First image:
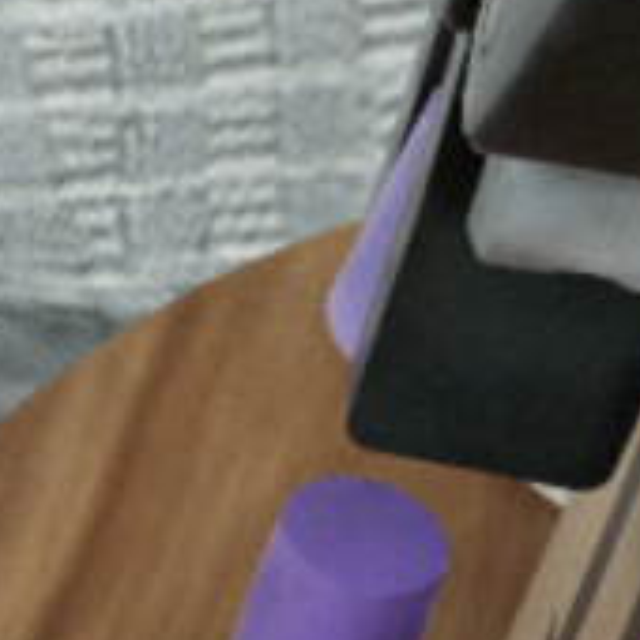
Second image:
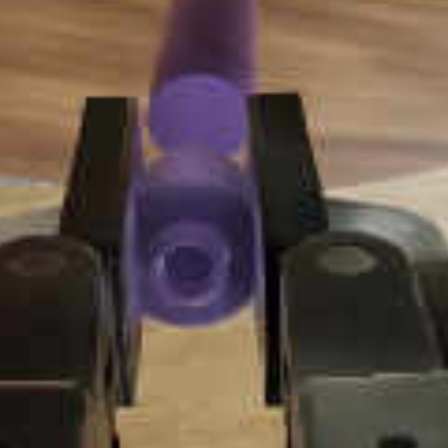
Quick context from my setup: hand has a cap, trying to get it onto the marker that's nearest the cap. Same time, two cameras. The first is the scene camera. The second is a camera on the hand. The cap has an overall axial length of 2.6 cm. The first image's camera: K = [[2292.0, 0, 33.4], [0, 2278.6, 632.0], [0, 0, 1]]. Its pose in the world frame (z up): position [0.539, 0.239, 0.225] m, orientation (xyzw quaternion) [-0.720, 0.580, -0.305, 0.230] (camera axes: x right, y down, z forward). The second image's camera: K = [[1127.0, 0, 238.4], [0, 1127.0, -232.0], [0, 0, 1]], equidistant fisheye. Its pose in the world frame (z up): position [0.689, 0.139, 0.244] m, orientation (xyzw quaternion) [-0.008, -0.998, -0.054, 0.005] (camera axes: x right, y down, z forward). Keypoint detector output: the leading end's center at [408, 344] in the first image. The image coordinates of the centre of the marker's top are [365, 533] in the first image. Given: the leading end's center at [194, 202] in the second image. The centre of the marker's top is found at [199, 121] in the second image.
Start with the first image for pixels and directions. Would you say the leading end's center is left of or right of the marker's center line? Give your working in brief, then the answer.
Leading end at [408, 344], marker at [365, 533]
Gap along the axis ≈ 21.2 mm
Pushed straight on, it lands at [340, 525]
Its miss has a component of 26.6 px left
Scale that way ≈ 11.2 px/mm
Offset = 26.6 / 11.2 = 2.4 mm
=> left
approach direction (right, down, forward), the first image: [-0.17, 0.68, 0.71]
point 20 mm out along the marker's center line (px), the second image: [196, 182]
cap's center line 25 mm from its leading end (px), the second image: [191, 267]
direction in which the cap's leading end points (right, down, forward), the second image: [-0.02, 0.09, 1.00]
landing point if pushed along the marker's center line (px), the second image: [198, 135]
